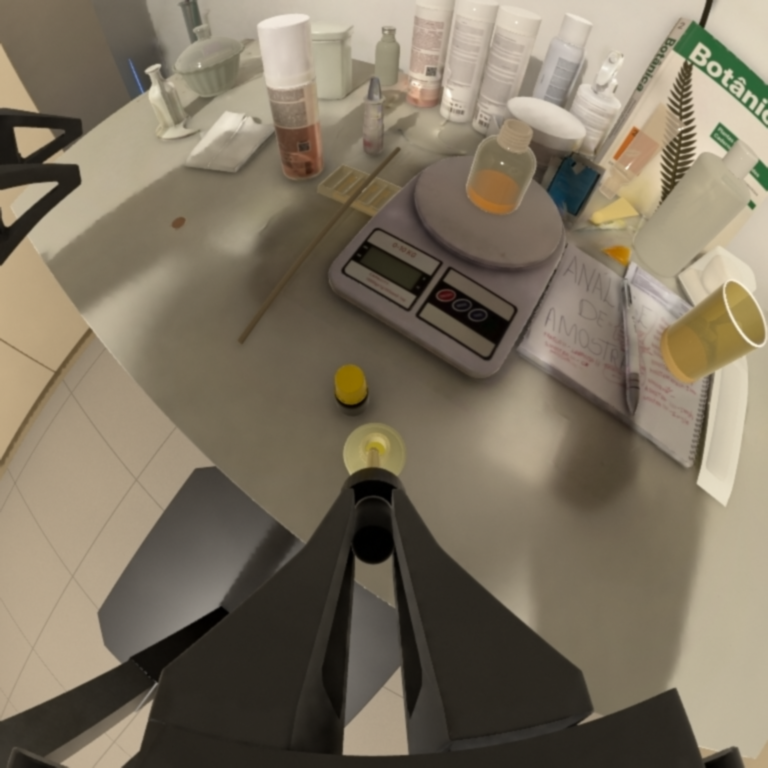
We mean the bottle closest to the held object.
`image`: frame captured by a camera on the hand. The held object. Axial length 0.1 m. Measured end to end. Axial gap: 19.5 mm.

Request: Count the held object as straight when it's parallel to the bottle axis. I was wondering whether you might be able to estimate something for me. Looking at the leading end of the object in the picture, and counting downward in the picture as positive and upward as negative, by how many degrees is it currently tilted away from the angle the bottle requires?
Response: -24°

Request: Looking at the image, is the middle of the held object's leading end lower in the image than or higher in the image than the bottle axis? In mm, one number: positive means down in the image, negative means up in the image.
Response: +6

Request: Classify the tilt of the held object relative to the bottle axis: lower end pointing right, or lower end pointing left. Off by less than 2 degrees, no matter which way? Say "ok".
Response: ok

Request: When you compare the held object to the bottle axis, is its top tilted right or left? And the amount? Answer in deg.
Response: 1 degree left

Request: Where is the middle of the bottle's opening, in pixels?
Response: (375, 446)

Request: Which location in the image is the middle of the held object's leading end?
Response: (373, 451)

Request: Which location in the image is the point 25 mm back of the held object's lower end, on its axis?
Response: (373, 466)

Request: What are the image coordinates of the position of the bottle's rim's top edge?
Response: (375, 436)

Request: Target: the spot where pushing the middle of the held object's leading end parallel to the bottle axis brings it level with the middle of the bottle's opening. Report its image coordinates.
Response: (372, 456)

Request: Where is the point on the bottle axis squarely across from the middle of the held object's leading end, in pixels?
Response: (376, 440)
